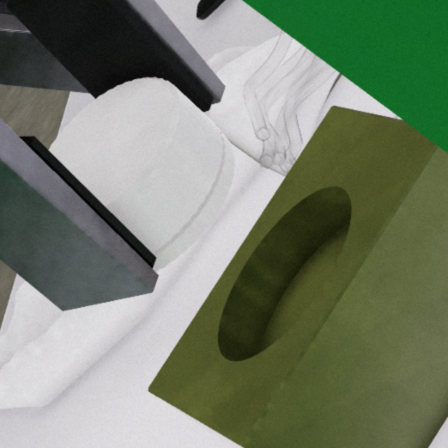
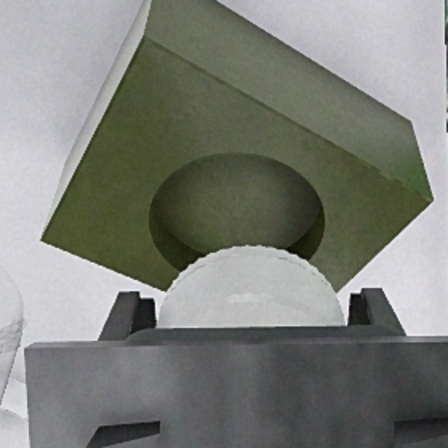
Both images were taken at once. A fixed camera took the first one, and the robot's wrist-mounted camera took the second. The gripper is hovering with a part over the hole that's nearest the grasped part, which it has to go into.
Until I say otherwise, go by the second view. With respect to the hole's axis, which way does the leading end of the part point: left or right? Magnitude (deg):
1° left

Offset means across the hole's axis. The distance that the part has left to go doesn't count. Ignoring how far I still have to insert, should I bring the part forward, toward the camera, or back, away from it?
I should bring it forward.

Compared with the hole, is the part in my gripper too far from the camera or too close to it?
It's too far from the camera.

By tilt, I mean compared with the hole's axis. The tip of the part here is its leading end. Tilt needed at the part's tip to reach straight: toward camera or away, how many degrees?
Toward, 14°
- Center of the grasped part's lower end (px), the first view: [160, 206]
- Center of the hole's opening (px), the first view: [283, 273]
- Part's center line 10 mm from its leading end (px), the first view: [128, 176]
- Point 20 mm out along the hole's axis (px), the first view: [208, 220]
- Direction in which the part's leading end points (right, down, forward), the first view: [0.60, 0.59, 0.54]
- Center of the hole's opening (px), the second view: [236, 227]
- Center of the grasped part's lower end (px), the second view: [250, 325]
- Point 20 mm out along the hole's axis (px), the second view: [235, 286]
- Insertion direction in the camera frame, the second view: [0.01, -0.75, 0.66]
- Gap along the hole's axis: 0.031 m
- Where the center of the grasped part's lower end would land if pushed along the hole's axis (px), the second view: [251, 229]
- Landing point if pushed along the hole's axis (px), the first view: [276, 287]
